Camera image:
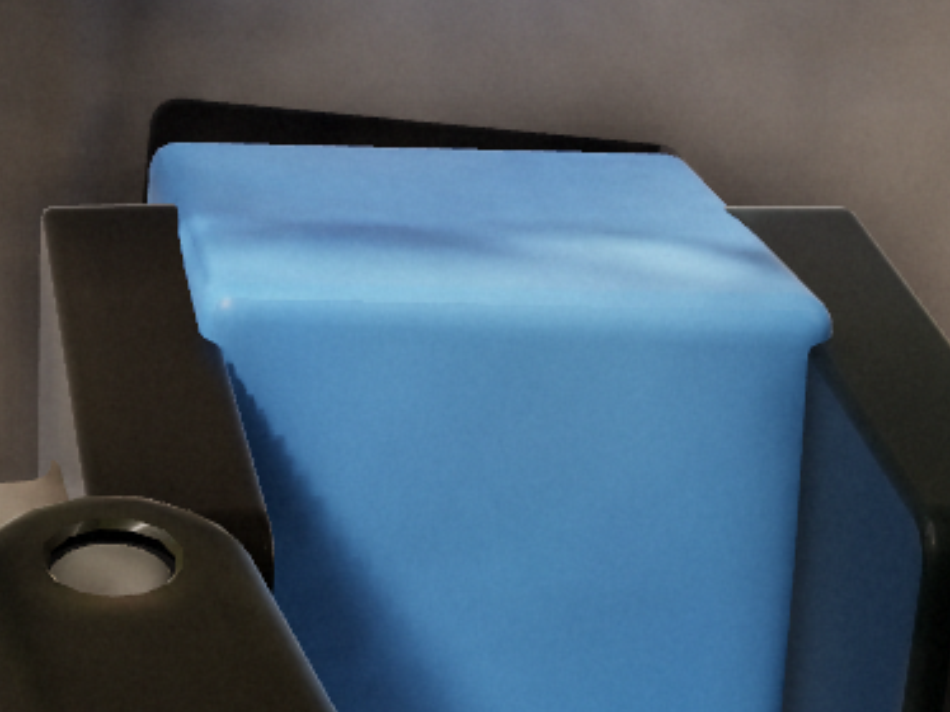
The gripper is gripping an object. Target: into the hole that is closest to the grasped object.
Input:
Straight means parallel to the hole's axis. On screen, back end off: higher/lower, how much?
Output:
Lower, 4.7°

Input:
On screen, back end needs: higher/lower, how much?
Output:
Higher, 4.7°

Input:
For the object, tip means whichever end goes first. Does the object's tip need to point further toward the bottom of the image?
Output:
Yes

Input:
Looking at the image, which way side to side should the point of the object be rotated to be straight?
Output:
Right

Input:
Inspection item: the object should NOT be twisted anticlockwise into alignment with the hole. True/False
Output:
True

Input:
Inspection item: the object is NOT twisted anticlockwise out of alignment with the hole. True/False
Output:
False

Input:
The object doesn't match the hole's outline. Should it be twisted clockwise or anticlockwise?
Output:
clockwise
